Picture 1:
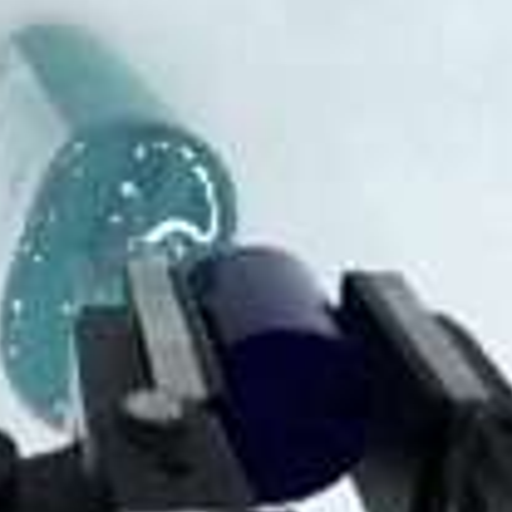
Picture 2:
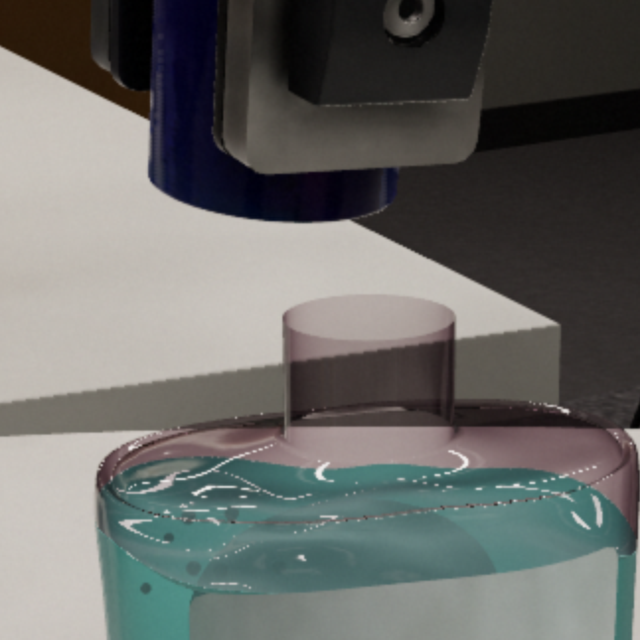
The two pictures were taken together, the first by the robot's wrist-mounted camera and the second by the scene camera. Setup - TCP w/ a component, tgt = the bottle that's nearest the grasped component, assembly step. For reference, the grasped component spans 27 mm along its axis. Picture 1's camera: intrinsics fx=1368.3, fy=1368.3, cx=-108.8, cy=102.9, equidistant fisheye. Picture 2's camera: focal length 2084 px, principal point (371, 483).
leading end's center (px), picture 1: (245, 323)
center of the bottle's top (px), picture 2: (372, 431)
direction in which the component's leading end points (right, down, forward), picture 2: [-0.10, 0.90, 0.42]
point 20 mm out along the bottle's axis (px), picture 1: (153, 349)

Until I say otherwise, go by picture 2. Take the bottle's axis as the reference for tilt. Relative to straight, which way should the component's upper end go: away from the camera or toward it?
Its upper end should go away from the camera.

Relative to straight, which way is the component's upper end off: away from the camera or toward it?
Its upper end is off toward the camera.
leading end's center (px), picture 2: (272, 184)
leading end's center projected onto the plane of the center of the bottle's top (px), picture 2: (277, 401)
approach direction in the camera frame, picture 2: [0.01, 0.94, 0.34]
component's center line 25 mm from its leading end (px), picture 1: (277, 415)
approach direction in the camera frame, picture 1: [-0.03, -0.22, 0.97]
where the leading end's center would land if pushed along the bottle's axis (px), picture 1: (207, 270)

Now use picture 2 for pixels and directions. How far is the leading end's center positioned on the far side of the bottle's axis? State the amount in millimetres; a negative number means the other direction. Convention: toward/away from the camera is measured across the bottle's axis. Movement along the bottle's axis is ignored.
9.1

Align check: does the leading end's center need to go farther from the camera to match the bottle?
no

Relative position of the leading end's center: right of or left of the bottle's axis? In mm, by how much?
left, 8.5 mm

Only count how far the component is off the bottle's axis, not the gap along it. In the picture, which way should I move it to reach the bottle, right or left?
right

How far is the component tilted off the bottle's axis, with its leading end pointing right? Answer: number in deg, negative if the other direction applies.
-5.8

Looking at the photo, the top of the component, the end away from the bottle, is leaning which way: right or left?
right
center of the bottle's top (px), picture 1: (124, 294)
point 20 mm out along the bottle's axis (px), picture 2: (370, 209)

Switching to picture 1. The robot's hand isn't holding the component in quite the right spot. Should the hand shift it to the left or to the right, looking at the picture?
It should shift it to the left.

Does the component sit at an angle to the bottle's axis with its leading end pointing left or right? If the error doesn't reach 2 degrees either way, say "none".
right

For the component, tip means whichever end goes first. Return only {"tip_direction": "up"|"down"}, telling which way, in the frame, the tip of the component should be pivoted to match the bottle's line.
{"tip_direction": "down"}

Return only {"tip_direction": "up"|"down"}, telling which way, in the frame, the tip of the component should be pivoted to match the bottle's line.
{"tip_direction": "down"}

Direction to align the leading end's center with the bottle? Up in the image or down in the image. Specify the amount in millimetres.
down, 3.3 mm

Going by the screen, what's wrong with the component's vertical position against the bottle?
It's high
